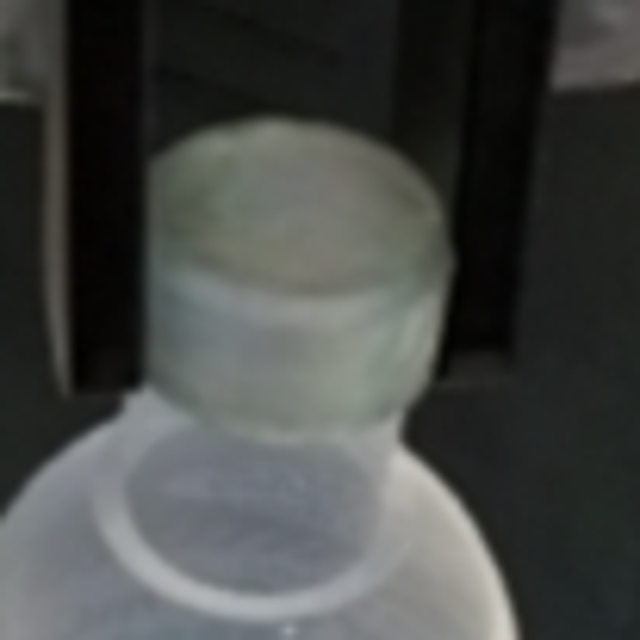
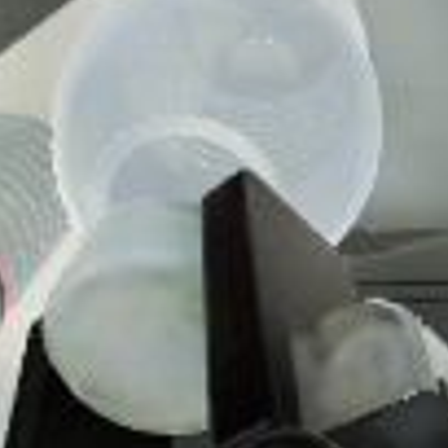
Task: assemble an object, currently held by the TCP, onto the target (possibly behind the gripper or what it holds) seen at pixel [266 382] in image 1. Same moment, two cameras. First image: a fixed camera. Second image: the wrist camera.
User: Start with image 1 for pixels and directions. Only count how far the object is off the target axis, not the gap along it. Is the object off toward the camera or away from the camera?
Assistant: away from the camera
